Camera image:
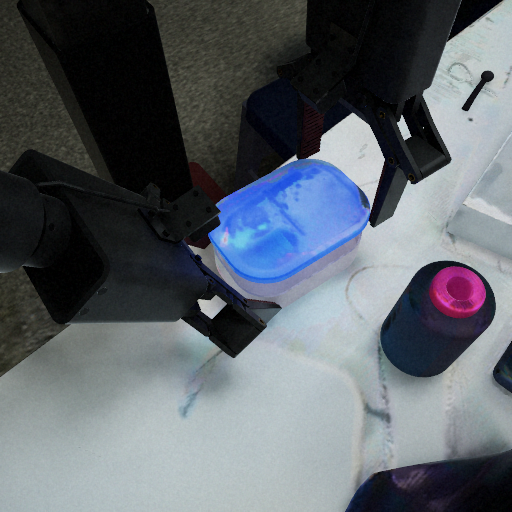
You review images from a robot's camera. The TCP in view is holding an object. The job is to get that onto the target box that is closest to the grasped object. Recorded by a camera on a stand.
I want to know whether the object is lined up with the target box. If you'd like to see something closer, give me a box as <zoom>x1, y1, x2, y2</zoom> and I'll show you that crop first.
<zoom>110, 80, 400, 370</zoom>
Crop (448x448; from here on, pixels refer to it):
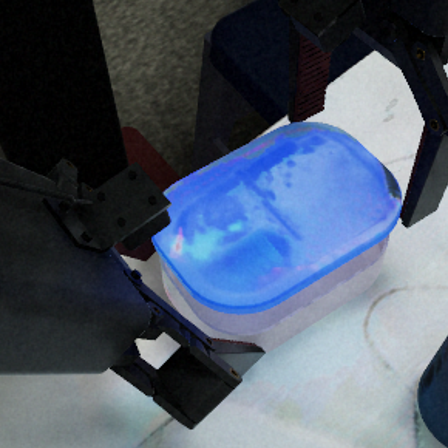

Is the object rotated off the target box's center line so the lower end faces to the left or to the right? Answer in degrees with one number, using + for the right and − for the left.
3

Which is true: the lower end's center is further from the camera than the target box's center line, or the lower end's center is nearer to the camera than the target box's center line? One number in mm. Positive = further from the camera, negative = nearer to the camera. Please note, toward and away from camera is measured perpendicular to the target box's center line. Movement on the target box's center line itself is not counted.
0.8

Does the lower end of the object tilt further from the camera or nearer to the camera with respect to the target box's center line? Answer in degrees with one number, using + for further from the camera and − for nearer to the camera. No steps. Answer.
-5

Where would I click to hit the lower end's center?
(275, 213)

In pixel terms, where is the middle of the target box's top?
(274, 237)

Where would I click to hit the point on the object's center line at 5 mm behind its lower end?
(275, 207)

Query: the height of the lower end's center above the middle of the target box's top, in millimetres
24.7 mm

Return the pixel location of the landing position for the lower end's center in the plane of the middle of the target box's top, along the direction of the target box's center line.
(274, 236)

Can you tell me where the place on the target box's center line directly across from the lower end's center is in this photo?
(276, 214)

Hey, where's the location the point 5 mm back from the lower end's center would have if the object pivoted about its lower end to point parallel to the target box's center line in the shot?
(276, 208)

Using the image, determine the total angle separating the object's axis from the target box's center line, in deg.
5°
